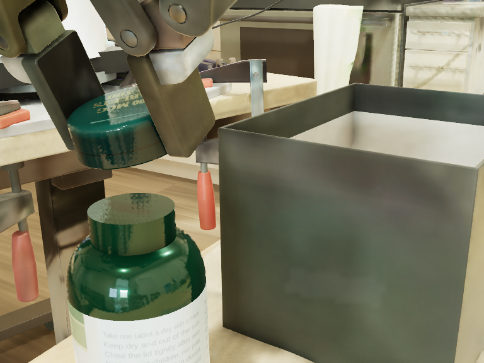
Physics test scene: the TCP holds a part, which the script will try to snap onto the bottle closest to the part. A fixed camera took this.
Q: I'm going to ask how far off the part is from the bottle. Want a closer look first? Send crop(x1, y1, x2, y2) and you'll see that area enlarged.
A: crop(50, 40, 260, 250)
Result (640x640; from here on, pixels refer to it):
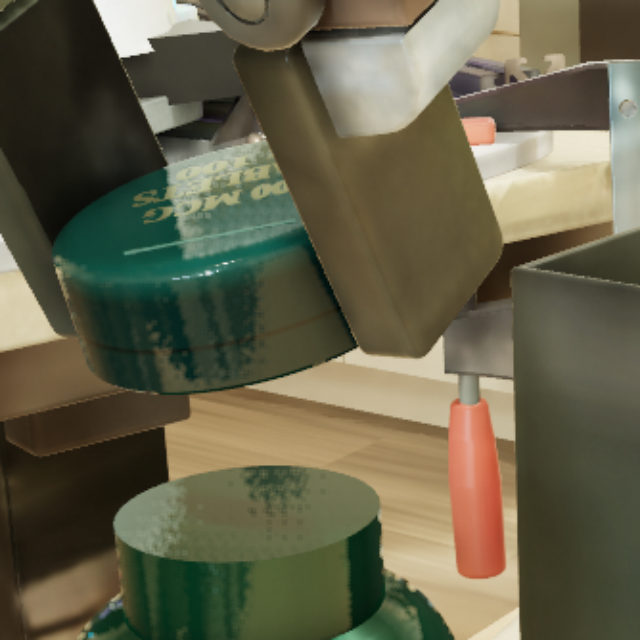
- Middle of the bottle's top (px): x=248, y=510
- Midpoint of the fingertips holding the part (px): x=282, y=302
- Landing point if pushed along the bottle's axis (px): x=275, y=503
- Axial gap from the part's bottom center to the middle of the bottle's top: 23.0 mm
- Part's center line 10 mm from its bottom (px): x=237, y=231

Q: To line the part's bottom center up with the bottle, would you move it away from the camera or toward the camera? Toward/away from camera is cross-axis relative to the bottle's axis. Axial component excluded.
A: Toward

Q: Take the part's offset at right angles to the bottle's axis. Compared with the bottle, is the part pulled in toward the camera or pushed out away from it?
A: Pushed out
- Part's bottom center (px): x=261, y=313

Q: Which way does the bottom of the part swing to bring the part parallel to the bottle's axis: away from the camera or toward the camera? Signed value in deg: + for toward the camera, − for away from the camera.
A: 6.5

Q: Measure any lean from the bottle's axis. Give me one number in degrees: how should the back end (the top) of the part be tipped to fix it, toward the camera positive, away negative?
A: -6.5°
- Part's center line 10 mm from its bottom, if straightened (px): x=255, y=226
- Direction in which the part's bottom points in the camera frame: [0.19, 0.87, 0.46]

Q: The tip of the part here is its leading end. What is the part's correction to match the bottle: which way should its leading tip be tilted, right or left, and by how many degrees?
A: Left, 11.5 degrees

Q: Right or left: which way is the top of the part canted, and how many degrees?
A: Left, 11.5 degrees
